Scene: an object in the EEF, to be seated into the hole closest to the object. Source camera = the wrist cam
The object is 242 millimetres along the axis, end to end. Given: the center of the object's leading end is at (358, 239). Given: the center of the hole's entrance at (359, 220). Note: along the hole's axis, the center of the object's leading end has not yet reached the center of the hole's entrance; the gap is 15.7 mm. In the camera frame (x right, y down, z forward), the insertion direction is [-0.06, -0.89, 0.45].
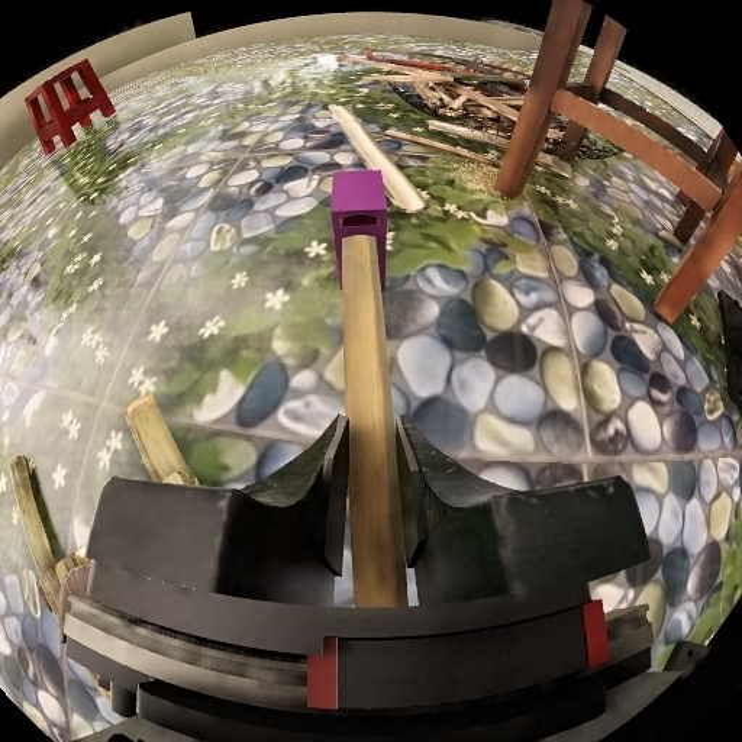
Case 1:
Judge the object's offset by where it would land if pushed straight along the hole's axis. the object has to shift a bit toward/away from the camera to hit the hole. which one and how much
toward, 4 mm
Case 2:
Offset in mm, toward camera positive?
-4 mm
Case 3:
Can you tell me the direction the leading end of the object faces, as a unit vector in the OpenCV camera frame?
[-0.06, -0.89, 0.46]
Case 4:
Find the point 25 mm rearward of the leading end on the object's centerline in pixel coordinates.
(360, 265)
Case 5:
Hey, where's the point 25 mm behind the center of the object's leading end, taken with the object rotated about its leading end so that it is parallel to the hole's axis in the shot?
(360, 265)
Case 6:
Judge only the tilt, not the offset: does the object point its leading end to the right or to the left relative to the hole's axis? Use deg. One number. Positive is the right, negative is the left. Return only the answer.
-0.2
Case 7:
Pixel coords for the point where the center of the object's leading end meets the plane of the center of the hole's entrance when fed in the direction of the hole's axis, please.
(358, 224)
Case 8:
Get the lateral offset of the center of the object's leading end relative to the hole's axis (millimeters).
4
